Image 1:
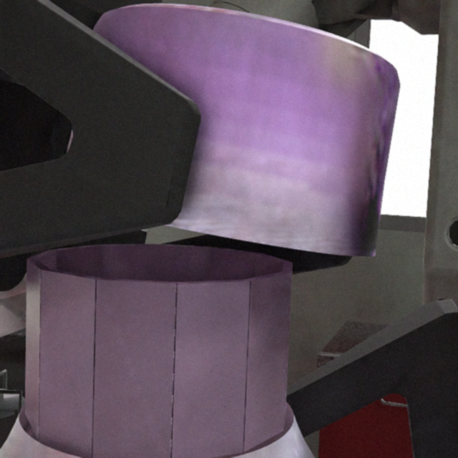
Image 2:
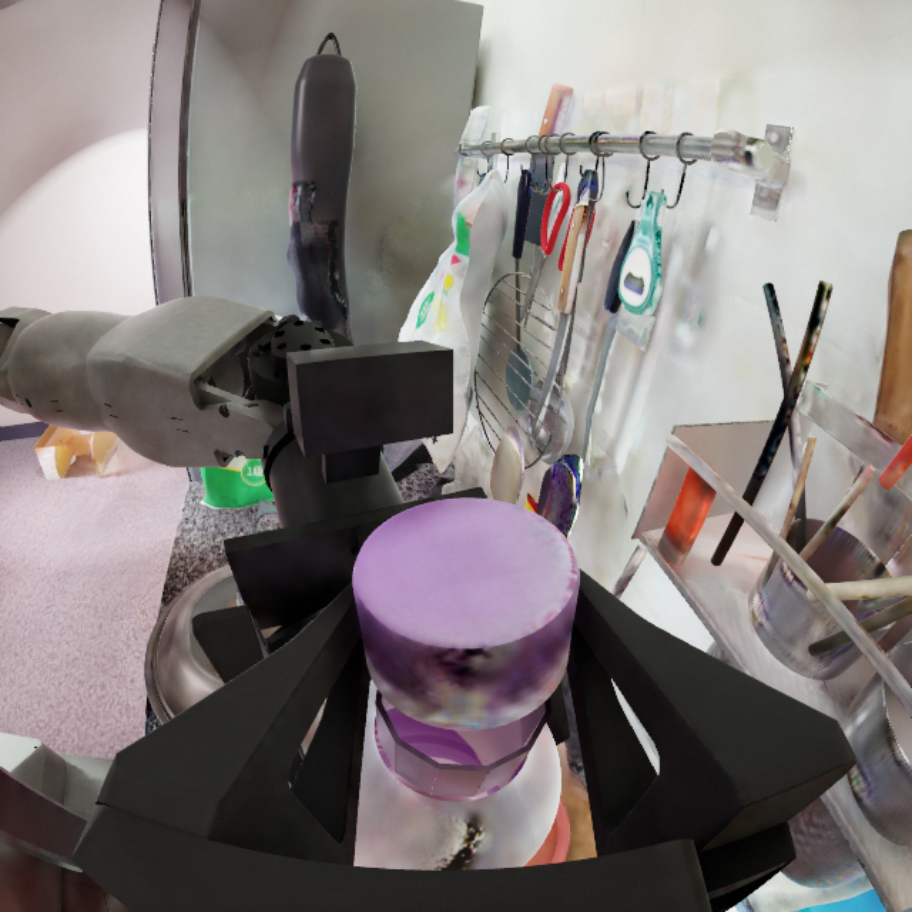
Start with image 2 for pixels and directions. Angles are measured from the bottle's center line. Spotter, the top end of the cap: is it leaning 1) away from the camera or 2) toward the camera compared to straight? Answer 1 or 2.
1

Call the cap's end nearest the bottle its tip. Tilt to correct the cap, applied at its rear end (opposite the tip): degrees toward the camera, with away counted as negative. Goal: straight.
3°

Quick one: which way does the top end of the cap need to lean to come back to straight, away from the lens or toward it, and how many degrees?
Toward the lens, 3°

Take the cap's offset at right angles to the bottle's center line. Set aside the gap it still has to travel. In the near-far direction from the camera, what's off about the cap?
It's too far from the camera.

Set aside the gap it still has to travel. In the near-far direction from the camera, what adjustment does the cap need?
Move it nearer the camera.

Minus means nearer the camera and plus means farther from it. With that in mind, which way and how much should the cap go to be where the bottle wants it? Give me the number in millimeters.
-10 mm

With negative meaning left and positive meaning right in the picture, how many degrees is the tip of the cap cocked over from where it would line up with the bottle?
8°

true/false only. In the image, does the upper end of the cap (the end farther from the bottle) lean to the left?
true

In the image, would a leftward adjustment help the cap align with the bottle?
No

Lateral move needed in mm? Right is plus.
2 mm
